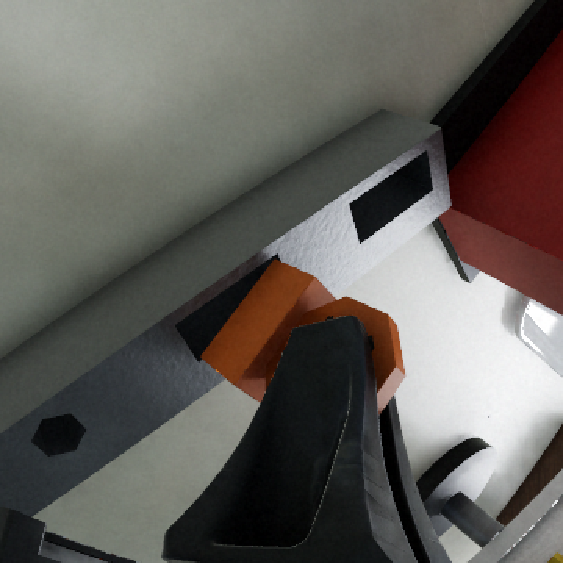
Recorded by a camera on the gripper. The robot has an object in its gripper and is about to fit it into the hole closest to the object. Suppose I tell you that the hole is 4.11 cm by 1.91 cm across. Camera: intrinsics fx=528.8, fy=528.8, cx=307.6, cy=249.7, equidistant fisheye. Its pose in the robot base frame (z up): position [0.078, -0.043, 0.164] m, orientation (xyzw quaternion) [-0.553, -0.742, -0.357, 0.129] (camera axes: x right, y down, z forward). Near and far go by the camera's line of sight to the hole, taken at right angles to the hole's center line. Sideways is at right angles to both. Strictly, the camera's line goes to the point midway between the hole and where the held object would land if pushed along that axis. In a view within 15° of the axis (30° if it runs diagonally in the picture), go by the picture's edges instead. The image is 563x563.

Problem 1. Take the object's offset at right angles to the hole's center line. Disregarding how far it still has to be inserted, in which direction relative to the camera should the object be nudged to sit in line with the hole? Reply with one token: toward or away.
toward
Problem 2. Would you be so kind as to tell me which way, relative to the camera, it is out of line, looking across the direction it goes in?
Away from the camera
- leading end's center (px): [253, 321]
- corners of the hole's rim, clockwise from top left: [174, 325], [277, 253], [293, 293], [198, 362]
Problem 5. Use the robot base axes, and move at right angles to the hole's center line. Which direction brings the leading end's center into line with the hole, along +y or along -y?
-y
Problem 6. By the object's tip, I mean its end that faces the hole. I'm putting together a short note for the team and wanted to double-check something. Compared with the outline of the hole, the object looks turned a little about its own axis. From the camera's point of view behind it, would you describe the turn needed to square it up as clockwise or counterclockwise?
Clockwise
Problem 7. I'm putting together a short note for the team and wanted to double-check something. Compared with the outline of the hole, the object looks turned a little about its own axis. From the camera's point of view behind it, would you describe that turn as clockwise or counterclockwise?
Counterclockwise
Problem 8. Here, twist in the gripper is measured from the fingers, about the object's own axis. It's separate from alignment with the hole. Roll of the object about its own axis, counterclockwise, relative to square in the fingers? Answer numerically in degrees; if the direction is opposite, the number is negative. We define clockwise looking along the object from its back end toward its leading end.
1
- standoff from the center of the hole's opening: 4.6 mm
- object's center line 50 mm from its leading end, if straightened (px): [350, 409]
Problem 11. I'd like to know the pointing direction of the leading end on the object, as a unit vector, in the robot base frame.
[0.16, 0.01, -0.99]
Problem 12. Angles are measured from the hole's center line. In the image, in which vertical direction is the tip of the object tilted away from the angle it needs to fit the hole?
Down
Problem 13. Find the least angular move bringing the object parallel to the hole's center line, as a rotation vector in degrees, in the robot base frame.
[-1, 9, 0]
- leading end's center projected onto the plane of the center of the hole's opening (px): [246, 314]
